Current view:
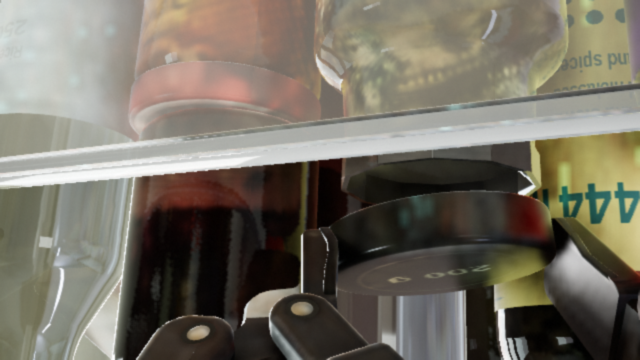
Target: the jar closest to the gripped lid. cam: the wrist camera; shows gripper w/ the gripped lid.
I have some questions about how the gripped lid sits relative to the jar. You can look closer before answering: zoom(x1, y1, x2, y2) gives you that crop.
zoom(230, 20, 570, 360)
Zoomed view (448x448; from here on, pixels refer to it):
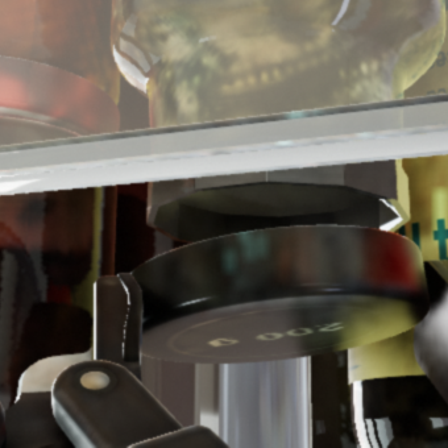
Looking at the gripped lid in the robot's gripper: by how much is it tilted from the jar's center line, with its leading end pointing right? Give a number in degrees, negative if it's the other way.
-7.8
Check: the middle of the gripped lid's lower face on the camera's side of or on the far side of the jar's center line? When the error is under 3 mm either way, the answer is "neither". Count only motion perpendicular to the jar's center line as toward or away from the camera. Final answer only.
neither
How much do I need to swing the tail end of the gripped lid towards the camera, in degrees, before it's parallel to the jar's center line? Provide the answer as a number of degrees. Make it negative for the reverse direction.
-4.0
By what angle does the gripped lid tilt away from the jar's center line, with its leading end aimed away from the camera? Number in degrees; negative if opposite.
4.0
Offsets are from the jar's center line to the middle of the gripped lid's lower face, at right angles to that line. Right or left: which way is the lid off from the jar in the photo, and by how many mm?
Left, 1.2 mm
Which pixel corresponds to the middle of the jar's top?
(273, 223)
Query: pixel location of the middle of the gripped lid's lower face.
(267, 275)
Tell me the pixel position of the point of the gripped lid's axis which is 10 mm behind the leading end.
(274, 324)
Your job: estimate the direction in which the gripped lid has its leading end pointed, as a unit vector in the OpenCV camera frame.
[-0.07, -0.93, 0.36]
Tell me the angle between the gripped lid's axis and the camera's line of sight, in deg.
74.1°
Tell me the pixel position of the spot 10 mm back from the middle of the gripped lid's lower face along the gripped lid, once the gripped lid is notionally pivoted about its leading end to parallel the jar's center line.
(267, 325)
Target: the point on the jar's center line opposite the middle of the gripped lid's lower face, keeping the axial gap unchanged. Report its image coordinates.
(273, 275)
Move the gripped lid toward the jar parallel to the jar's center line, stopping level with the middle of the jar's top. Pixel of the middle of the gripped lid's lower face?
(267, 223)
